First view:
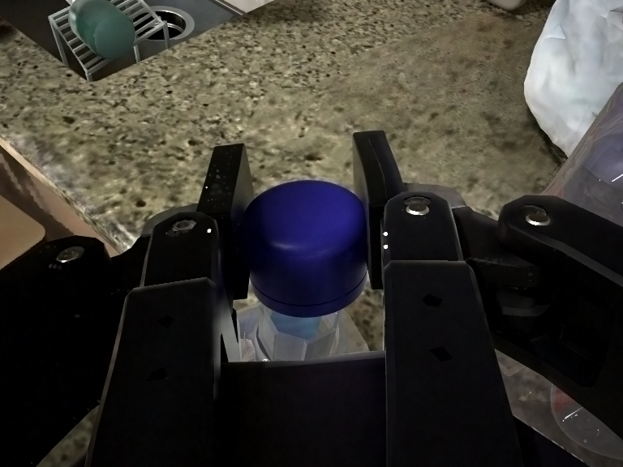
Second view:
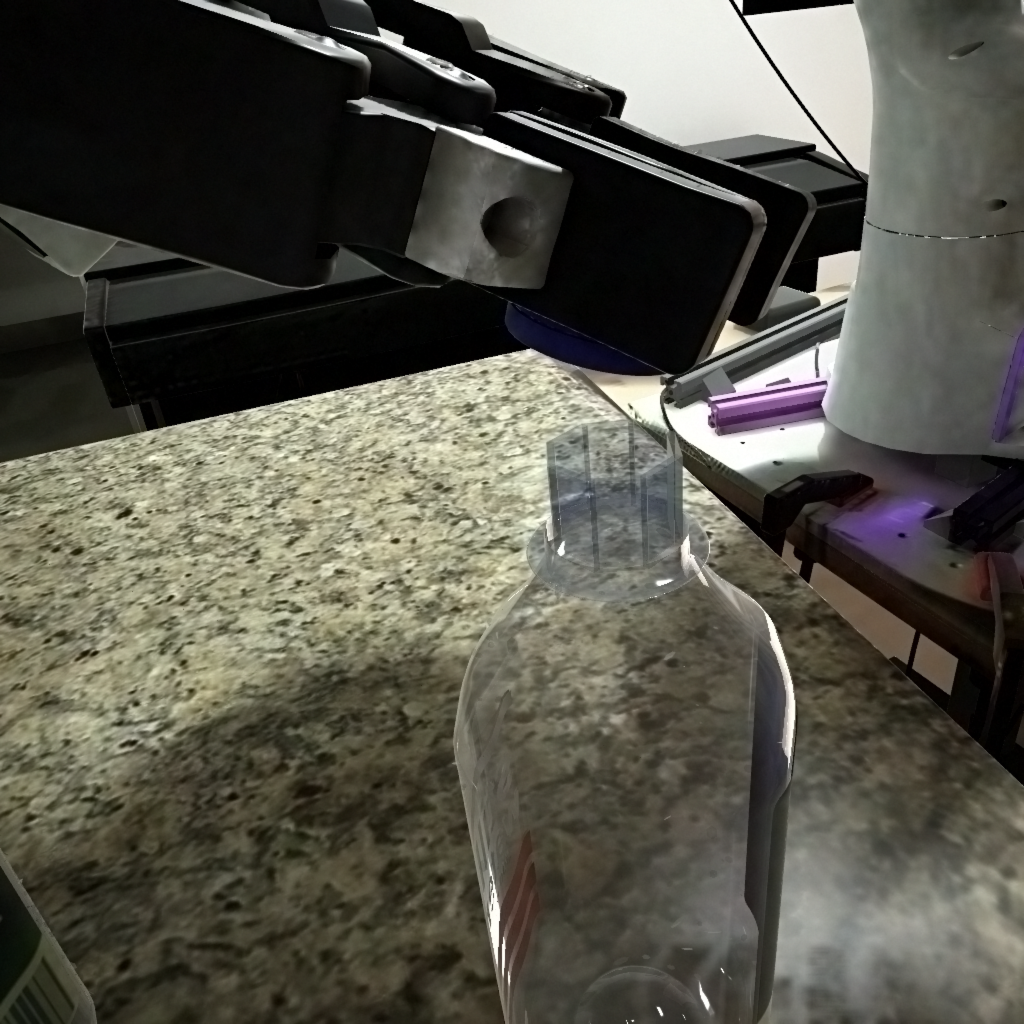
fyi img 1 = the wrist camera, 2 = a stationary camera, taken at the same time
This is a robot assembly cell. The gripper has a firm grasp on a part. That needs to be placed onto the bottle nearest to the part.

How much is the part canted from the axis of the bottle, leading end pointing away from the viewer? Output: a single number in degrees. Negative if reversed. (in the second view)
-1.7

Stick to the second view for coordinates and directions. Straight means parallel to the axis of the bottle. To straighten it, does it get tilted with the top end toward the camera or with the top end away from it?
Top toward

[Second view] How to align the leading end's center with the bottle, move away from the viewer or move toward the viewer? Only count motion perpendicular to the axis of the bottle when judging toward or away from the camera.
Toward

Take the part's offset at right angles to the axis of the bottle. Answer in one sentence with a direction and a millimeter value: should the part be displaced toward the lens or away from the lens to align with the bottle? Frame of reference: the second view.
It should be displaced 0.8 mm toward the lens.

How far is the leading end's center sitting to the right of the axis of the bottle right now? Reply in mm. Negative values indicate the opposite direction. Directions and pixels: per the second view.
-2.0

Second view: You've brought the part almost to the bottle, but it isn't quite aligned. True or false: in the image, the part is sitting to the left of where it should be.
True

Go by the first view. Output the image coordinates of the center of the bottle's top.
(302, 305)

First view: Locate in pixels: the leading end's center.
(309, 275)

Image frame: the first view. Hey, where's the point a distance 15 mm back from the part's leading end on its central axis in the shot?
(305, 227)

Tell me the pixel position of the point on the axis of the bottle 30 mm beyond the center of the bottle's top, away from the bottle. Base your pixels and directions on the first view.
(312, 242)

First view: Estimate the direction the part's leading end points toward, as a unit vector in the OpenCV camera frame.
[0.06, 0.79, 0.61]

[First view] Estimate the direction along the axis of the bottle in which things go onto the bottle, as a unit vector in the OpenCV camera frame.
[-0.10, 0.61, 0.78]

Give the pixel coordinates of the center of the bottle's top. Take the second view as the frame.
(612, 449)

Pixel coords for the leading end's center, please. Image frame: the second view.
(594, 339)

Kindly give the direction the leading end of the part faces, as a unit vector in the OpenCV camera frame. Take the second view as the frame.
[-0.19, 0.85, 0.49]

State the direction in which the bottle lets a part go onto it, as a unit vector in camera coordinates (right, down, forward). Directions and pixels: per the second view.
[0.10, 0.86, 0.51]

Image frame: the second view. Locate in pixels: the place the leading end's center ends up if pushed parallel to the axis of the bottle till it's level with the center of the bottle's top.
(600, 447)

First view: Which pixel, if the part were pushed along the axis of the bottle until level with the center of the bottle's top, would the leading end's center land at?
(302, 312)

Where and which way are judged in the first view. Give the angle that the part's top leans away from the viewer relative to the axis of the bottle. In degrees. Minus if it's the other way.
12.8

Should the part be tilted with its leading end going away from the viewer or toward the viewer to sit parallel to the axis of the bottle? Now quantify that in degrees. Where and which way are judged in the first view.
Away, 12.8°

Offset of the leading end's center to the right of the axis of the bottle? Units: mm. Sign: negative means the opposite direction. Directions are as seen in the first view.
0.4
